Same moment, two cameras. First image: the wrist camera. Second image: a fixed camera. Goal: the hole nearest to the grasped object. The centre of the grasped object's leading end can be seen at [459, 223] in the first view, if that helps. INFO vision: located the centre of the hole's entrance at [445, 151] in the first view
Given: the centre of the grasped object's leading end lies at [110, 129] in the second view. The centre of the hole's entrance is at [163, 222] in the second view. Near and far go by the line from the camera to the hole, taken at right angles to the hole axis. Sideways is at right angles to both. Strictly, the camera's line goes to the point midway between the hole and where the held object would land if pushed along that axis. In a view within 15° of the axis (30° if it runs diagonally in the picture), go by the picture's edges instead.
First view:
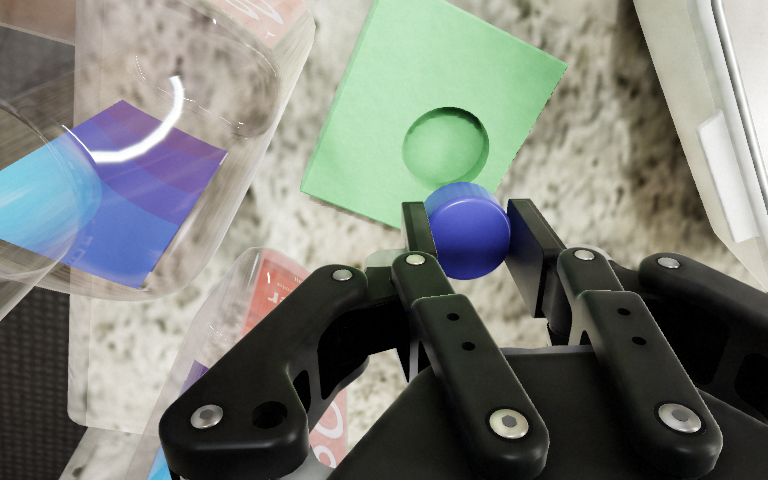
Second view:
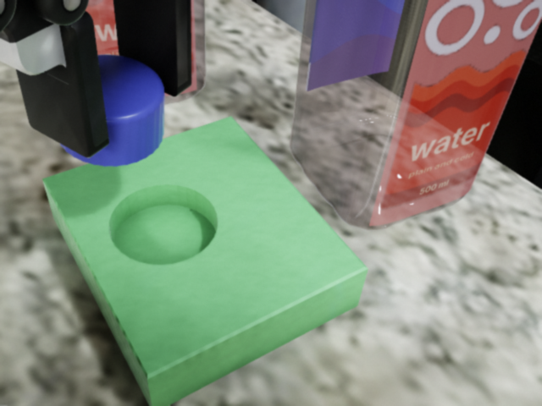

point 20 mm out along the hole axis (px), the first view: [455, 168]
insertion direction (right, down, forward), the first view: [-0.06, -0.47, 0.88]
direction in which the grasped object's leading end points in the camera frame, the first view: [-0.02, -0.37, 0.93]
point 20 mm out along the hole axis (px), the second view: [159, 177]
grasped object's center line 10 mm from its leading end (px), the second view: [110, 103]
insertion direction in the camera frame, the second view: [-0.06, 0.69, 0.72]
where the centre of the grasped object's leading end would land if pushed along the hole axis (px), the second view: [122, 201]
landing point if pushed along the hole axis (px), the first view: [445, 190]
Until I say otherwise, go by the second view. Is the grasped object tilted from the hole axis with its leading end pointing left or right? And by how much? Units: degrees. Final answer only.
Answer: left, 6 degrees
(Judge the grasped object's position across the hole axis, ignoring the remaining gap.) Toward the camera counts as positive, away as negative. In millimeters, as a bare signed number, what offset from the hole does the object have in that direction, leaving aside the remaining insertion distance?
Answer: -11.9
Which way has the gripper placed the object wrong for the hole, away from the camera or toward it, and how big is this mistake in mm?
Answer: Away from the camera, 11.9 mm.
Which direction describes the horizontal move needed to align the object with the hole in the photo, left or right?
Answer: Right
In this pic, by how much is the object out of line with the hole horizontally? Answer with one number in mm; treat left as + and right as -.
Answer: +12.2 mm
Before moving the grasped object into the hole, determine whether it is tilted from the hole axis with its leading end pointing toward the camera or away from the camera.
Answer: away
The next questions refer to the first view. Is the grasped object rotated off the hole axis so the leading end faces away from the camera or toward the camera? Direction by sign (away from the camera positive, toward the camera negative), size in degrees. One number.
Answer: +7
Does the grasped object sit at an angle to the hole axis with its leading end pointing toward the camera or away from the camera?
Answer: away
